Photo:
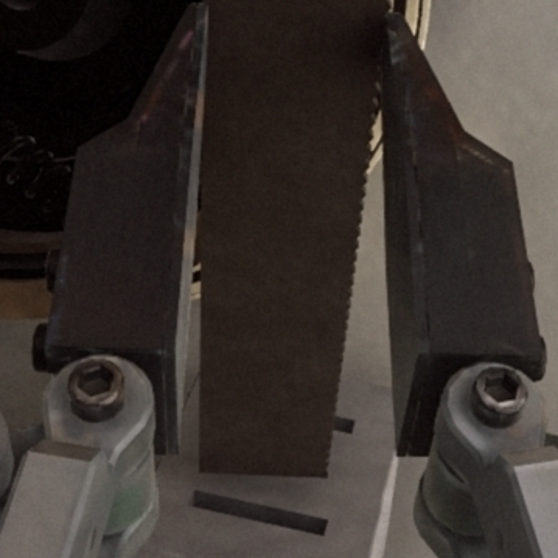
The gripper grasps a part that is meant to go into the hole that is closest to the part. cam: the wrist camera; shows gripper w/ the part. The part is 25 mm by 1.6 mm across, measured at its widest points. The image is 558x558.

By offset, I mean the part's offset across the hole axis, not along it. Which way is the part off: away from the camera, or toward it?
away
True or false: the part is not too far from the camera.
False
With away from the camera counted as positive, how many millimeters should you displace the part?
-3 mm
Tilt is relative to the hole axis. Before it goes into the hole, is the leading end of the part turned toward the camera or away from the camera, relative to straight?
away
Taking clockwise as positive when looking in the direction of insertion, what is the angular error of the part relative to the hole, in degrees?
-13°
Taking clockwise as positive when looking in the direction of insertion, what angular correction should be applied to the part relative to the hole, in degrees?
13°
